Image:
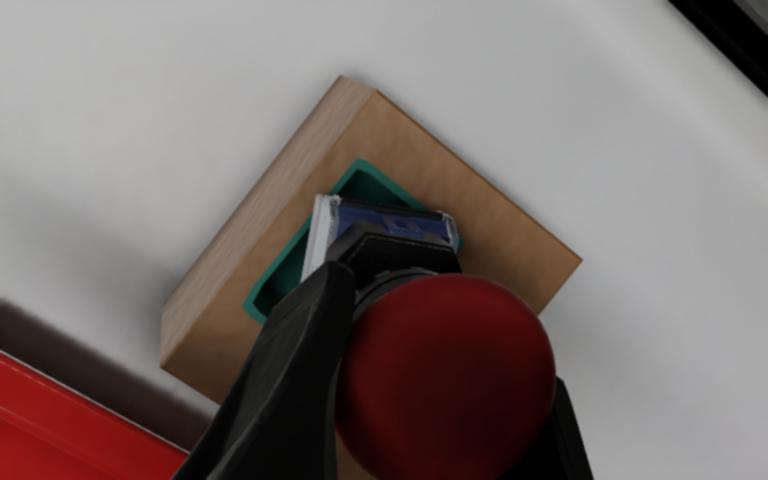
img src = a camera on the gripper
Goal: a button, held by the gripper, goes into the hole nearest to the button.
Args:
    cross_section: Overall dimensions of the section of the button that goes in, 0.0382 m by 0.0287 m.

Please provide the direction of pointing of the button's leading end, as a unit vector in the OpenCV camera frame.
[-0.22, -0.24, 0.95]
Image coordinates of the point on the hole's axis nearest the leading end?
(357, 276)
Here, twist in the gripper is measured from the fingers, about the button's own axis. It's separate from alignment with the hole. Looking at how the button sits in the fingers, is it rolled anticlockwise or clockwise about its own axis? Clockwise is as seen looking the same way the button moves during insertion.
anticlockwise
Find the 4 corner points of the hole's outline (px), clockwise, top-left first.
(357, 164), (458, 243), (352, 376), (247, 304)
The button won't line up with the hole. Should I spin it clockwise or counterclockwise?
Spin it 28° clockwise.
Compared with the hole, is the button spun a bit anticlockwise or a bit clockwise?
anticlockwise
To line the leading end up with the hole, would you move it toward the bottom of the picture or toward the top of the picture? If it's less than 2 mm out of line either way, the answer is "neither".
neither
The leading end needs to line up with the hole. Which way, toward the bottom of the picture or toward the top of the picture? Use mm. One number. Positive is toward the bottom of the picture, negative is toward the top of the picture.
+1.4
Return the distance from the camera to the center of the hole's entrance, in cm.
21.3 cm
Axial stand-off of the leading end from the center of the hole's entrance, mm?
2.5 mm
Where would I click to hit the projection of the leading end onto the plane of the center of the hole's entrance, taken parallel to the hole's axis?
(360, 267)
